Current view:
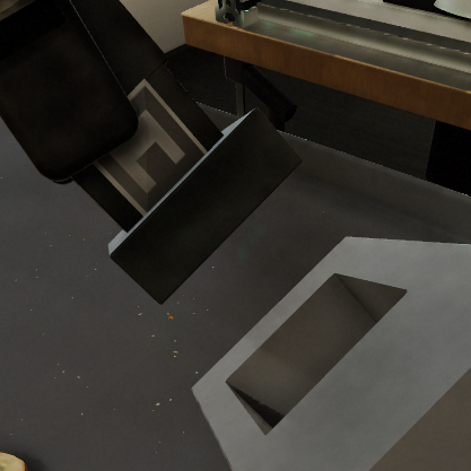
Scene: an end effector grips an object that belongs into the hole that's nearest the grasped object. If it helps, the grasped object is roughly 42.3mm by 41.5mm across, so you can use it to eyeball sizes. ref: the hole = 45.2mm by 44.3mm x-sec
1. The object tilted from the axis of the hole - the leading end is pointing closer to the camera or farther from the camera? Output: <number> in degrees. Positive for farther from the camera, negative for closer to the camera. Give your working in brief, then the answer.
Leading end at (215, 230)
50 mm back along its center line: (46, 52)
If it were straight, that would be at (51, 49)
The difference has a component of 0.9 px closer to the camera
At about 1.29 px/mm, that's 0.9 / 1.29 = 0.7 mm
Its tail end leans asin(0.7 / 50) = 1° that way, so its leading end points farther from the camera
Final answer: 1
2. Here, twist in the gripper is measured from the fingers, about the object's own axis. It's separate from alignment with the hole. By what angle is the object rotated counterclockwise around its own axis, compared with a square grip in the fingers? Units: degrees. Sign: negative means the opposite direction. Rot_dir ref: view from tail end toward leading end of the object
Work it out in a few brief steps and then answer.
Across its leading end, its midline runs from (153, 293) to (277, 167)
Square in the fingers, that would run from (153, 293) to (277, 167)
So it's rolled about 0°
Final answer: 0
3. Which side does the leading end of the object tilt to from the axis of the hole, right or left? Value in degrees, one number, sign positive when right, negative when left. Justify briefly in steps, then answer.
Leading end at (215, 230)
50 mm back along its center line: (46, 52)
If it were straight, that would be at (51, 49)
The difference has a component of 5.3 px left
At about 4.87 px/mm, that's 5.3 / 4.87 = 1.1 mm
Its tail end leans asin(1.1 / 50) = 1° that way, so its leading end points right
Final answer: 1
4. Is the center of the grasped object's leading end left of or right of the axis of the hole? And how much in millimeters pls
right, 2.2 mm
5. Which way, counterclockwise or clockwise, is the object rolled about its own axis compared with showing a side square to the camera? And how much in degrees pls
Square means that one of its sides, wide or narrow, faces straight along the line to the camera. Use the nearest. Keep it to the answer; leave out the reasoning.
counterclockwise, 7°
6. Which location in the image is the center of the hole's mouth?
(305, 342)
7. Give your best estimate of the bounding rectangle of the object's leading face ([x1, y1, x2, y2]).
[147, 159, 306, 306]
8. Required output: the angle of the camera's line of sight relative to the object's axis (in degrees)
82°
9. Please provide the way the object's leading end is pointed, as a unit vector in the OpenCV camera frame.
[0.67, 0.67, 0.33]
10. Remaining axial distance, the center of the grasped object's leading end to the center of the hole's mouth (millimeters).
35.1 mm
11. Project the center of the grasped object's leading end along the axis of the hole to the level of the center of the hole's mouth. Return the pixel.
(309, 333)
